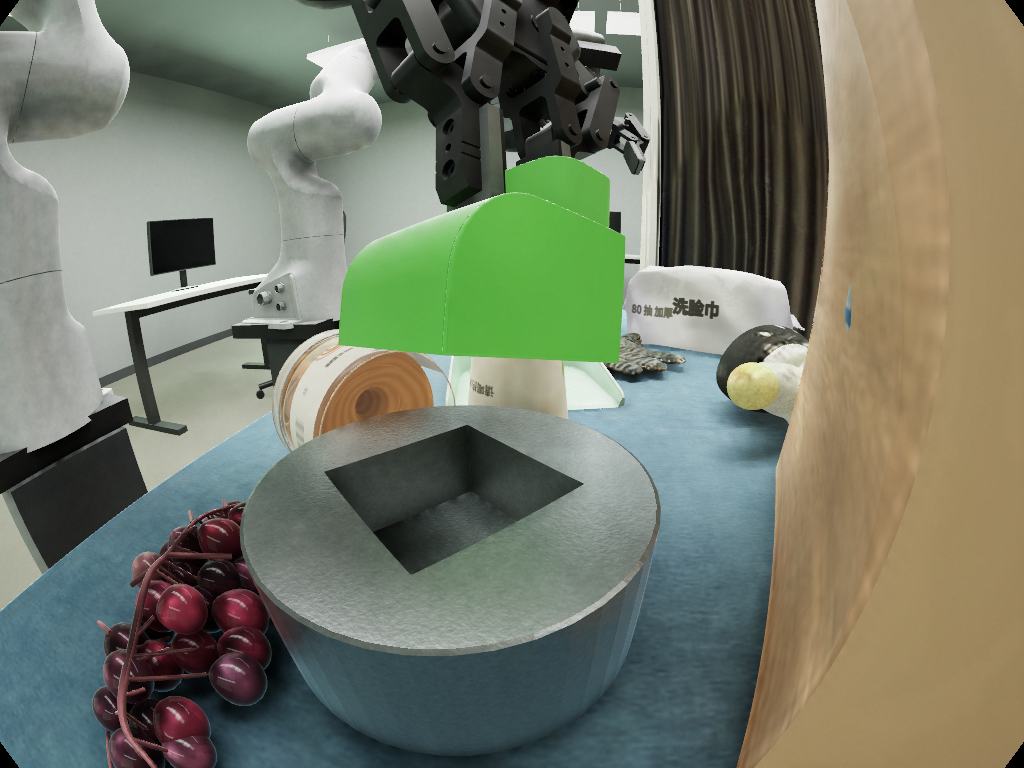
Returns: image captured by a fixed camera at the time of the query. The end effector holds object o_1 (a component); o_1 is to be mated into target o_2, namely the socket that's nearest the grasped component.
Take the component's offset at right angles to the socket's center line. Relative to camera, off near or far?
Far

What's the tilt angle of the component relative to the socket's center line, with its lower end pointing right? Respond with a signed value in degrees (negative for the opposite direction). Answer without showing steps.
-6

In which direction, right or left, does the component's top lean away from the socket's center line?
Right

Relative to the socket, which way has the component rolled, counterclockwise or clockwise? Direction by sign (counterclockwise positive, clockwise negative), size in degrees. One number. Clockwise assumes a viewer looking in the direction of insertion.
1

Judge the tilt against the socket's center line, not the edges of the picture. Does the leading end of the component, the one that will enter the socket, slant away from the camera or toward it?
toward

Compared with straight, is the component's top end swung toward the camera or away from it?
The top end is swung away from the camera.

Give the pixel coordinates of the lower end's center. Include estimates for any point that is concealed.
[473, 353]

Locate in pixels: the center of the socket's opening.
[446, 480]

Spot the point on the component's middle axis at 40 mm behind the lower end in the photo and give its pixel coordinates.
[482, 220]

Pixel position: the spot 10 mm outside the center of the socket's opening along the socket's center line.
[443, 453]

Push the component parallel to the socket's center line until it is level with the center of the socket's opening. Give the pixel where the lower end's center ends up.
[478, 474]

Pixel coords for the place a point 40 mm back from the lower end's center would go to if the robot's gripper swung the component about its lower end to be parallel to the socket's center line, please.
[469, 214]

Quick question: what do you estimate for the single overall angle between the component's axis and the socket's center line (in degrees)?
15°
